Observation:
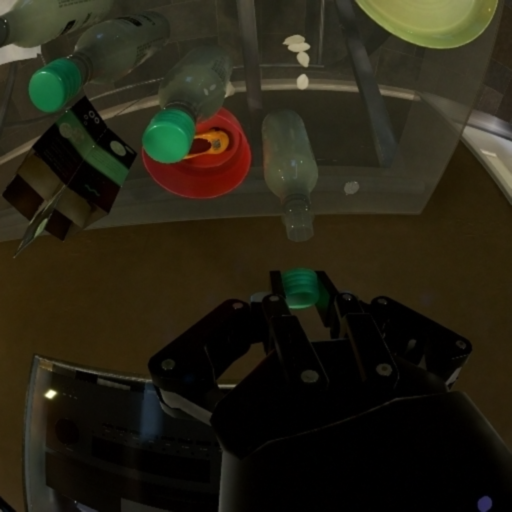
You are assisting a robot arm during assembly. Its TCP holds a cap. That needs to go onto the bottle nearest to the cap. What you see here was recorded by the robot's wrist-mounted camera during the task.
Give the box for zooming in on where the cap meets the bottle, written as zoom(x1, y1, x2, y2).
zoom(240, 180, 370, 310)
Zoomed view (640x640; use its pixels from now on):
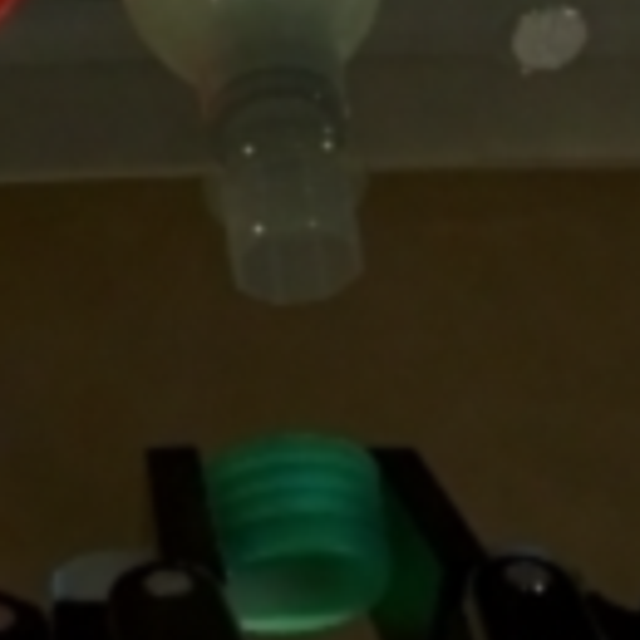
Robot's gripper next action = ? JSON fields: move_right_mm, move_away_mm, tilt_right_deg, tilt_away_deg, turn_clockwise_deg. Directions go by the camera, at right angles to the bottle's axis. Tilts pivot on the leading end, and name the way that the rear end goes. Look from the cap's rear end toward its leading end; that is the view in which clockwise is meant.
{"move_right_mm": 5.4, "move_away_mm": -2.4, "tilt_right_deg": -1, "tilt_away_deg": 2, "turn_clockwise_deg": 0}
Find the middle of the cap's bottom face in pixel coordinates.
[284, 482]
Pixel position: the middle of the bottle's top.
[297, 264]
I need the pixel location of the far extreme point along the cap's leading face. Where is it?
[290, 526]
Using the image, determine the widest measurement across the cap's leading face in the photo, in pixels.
193 px
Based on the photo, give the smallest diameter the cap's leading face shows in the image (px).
94 px
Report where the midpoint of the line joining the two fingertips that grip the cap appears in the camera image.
[278, 509]
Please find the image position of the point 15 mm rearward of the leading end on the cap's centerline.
[294, 583]
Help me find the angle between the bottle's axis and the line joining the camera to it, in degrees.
53°
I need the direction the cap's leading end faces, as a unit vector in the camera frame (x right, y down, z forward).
[-0.01, -0.82, 0.57]
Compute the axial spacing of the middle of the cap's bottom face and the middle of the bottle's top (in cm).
3.40 cm
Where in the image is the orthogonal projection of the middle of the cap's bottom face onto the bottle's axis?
[323, 469]
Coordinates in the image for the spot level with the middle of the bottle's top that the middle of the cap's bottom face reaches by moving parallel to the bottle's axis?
[262, 278]
